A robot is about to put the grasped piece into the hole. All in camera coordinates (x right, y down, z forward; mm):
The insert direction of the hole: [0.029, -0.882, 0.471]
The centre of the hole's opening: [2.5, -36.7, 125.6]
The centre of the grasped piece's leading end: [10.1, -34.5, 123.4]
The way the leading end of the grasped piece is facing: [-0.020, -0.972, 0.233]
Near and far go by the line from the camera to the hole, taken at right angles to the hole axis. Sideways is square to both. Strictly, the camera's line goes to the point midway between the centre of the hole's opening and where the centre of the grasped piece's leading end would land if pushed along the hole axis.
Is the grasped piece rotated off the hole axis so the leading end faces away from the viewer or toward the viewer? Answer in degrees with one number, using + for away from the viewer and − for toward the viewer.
-15

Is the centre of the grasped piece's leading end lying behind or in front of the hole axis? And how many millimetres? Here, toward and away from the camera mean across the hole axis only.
0.6 mm in front

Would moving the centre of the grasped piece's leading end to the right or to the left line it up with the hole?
left

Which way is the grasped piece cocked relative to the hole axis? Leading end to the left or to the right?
left
